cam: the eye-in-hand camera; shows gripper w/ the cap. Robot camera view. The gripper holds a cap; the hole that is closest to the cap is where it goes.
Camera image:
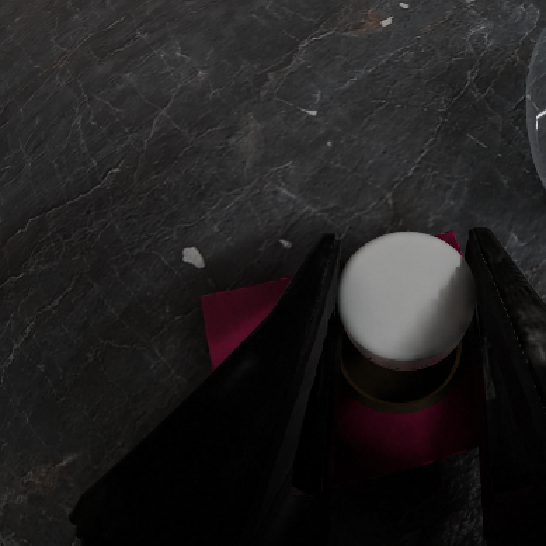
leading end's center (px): (406, 310)
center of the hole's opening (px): (398, 345)
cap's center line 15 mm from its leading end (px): (406, 293)
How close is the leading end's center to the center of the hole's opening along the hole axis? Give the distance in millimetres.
Unclear when looking along the axis: roughly 3 to 16 mm. A look from the side would help.
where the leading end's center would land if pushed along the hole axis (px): (405, 315)
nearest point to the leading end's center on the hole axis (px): (398, 343)
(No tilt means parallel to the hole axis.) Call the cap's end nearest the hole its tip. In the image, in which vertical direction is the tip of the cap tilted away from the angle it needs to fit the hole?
Down
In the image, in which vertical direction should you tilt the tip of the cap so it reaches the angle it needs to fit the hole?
Up
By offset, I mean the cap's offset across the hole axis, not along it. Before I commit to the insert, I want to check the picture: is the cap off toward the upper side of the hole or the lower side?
It's off toward the upper side in the picture.
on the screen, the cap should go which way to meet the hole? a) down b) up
a
